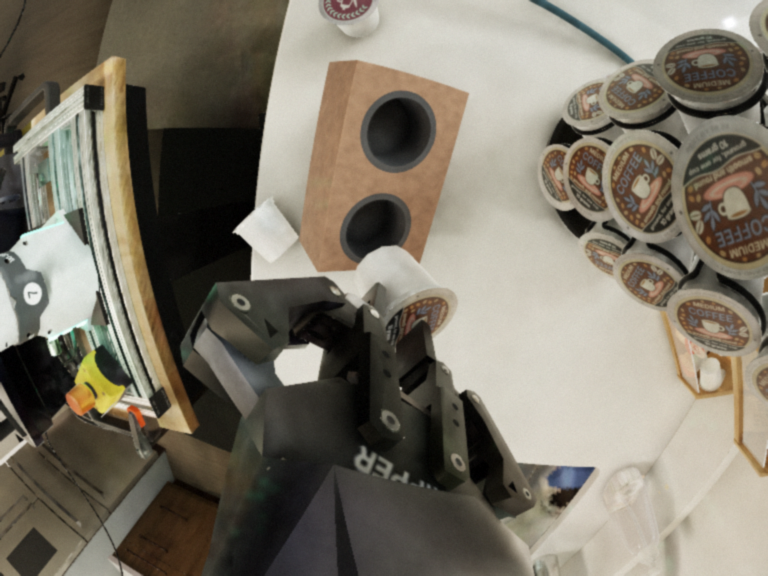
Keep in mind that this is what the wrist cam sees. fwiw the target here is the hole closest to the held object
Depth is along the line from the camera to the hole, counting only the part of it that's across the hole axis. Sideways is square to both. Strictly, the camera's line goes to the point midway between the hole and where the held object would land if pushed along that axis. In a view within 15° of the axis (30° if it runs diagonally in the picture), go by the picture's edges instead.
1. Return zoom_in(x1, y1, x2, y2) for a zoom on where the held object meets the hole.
zoom_in(280, 160, 510, 390)
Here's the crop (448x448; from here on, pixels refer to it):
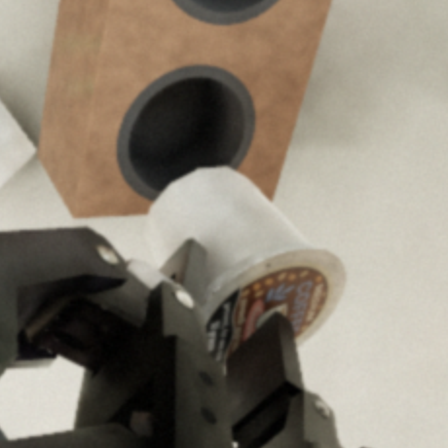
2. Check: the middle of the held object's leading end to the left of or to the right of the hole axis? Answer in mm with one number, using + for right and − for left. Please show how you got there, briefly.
Leading end at [198, 212], hole at [188, 137]
Gap along the axis ≈ 34.9 mm
Pushed straight in, it lands at [154, 163]
Its miss has a component of 42.4 px left
Scale that way ≈ 2.83 px/mm
Offset = 42.4 / 2.83 = 15.0 mm
Final answer: -15.0
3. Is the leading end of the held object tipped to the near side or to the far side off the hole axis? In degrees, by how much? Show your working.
Leading end at [198, 212]
30 mm back along its center line: [242, 278]
If it were straight, that would be at [245, 266]
The difference has a component of 7.8 px to the far side
At about 2.35 px/mm, that's 7.8 / 2.35 = 3.3 mm
Its back end leans asin(3.3 / 30) = 6° that way, so its leading end points to the near side
Final answer: near side, 6 deg
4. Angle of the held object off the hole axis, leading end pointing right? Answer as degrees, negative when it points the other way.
6
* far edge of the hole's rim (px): [221, 173]
